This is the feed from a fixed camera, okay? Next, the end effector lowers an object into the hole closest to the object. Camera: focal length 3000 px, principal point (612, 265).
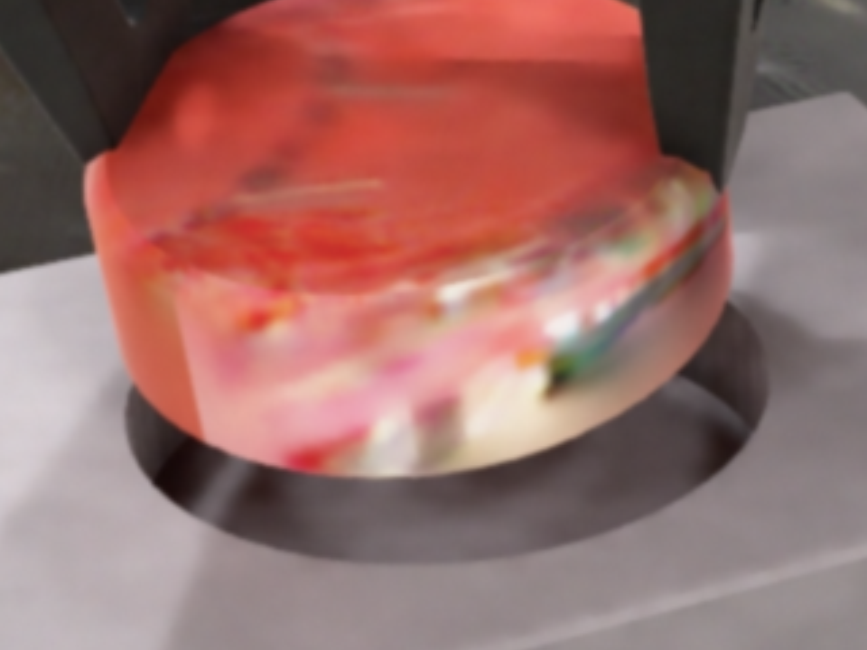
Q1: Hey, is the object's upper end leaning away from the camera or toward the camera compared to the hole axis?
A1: Toward
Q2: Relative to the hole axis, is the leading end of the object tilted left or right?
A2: Right
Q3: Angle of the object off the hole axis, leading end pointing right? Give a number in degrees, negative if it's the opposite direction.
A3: 3
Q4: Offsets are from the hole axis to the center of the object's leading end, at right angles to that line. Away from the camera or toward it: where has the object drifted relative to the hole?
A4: Away from it
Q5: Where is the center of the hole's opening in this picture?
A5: (448, 383)
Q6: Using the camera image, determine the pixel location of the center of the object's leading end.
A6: (427, 295)
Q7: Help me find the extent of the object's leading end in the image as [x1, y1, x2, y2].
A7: [126, 128, 727, 492]
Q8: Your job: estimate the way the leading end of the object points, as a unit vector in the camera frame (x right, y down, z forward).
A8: [0.09, 0.81, 0.58]
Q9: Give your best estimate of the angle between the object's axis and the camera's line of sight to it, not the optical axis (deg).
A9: 54°
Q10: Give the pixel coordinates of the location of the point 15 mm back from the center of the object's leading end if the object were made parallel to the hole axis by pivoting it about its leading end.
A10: (414, 136)
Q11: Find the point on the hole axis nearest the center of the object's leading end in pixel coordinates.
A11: (443, 319)
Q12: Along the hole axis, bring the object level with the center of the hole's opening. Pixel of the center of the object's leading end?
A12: (432, 359)
